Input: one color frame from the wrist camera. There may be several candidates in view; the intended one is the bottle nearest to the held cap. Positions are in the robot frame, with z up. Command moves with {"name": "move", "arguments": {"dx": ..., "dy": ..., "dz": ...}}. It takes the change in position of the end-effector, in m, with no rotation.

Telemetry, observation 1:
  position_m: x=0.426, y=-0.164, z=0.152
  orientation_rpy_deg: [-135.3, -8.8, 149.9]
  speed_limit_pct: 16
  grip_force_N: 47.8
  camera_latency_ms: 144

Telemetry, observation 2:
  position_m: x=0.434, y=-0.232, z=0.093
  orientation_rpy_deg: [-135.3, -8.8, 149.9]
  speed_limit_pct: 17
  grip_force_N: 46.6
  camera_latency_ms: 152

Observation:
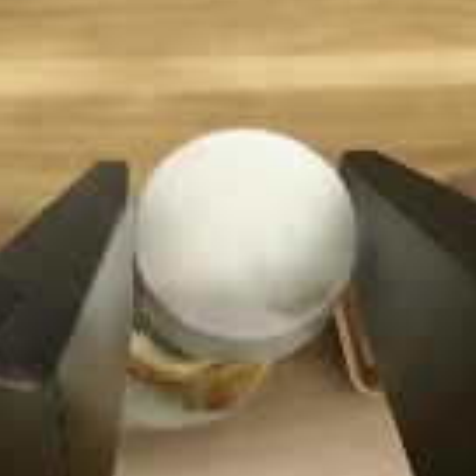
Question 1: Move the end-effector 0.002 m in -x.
{"name": "move", "arguments": {"dx": -0.002, "dy": 0.000, "dz": 0.000}}
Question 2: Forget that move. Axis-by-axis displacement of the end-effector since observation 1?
x=0.008, y=-0.068, z=-0.059
